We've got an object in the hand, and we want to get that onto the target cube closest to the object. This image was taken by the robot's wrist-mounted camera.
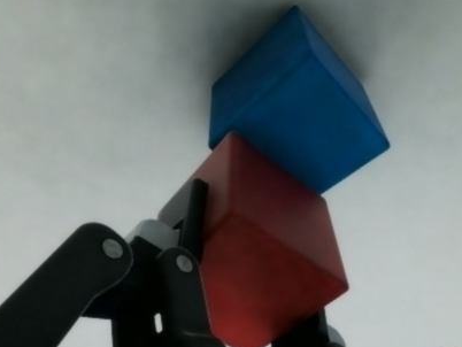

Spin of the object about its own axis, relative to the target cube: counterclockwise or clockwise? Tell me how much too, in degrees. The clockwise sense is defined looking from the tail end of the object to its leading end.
6° counterclockwise
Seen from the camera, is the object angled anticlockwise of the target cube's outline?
Yes
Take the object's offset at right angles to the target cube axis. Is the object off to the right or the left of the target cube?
It's off to the left.
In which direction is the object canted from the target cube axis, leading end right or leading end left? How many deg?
0°
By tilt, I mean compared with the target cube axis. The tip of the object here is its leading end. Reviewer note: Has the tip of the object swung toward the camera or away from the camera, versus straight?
The tip has swung 5° away from the camera.
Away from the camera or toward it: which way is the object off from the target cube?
away
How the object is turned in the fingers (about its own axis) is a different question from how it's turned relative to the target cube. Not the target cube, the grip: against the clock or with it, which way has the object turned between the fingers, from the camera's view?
against
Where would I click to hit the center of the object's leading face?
x=241, y=205
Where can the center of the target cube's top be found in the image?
x=300, y=148
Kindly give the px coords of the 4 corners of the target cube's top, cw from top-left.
x=206, y=148, x=312, y=53, x=393, y=148, x=291, y=216
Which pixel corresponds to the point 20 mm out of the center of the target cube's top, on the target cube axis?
x=307, y=181
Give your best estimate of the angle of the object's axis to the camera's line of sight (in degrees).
37
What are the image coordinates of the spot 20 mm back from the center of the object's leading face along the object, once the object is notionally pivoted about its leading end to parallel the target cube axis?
x=242, y=241
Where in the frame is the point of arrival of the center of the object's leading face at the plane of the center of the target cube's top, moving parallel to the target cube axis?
x=241, y=199
